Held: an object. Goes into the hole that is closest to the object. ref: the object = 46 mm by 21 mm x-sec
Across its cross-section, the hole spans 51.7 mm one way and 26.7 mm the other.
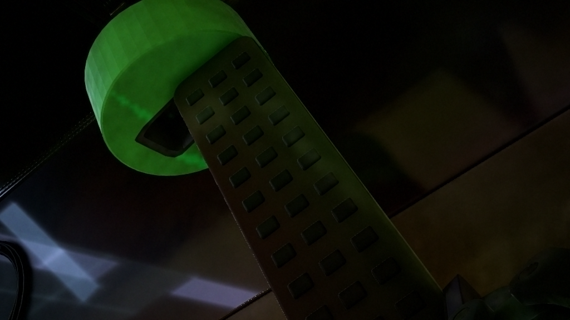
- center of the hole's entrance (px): (195,110)
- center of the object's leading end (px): (217,71)
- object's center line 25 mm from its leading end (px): (237,103)
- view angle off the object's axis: 41.3°
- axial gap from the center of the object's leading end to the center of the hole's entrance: 2 mm
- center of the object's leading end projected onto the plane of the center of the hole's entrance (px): (216,69)
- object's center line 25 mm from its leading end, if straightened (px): (237,104)
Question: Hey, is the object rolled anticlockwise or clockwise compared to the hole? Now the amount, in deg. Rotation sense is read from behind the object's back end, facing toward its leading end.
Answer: 8.2° clockwise
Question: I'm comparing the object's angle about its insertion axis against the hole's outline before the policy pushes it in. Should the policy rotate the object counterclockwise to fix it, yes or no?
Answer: Yes.
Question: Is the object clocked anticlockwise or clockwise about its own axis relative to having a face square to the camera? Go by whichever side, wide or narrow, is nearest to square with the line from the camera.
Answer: anticlockwise
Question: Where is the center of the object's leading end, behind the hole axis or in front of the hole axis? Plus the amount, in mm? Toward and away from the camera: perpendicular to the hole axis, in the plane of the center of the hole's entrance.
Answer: 17 mm in front
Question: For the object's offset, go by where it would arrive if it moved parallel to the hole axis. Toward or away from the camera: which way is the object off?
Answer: Toward the camera
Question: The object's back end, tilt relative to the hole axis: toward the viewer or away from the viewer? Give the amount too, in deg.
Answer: 0.7° toward
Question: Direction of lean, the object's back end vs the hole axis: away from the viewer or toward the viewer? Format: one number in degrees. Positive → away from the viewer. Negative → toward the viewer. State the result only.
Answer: -0.7
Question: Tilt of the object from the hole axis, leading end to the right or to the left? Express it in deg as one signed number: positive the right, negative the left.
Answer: -0.4
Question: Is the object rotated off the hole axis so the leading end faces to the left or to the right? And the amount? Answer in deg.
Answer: 0.4° left
